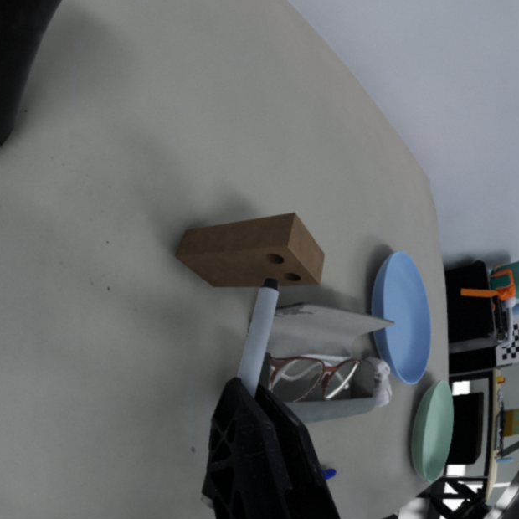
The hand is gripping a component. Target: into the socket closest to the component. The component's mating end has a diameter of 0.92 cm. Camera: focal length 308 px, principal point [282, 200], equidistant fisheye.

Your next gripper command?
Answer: Move the component 1.4 mm left and 2.0 mm farther from the camera. Then guide it straight in.
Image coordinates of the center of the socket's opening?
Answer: [274, 258]
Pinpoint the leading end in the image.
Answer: [271, 280]
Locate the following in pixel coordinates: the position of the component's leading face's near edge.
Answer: [272, 277]
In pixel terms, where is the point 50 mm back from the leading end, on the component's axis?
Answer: [247, 381]
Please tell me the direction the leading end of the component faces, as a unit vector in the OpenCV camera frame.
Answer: [0.20, -0.77, 0.61]
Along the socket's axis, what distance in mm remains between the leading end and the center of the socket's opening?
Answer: 13.0 mm
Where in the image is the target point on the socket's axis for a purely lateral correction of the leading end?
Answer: [268, 281]
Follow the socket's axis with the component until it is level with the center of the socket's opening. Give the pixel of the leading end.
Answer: [277, 257]
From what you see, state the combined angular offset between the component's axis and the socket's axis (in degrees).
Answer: 1°
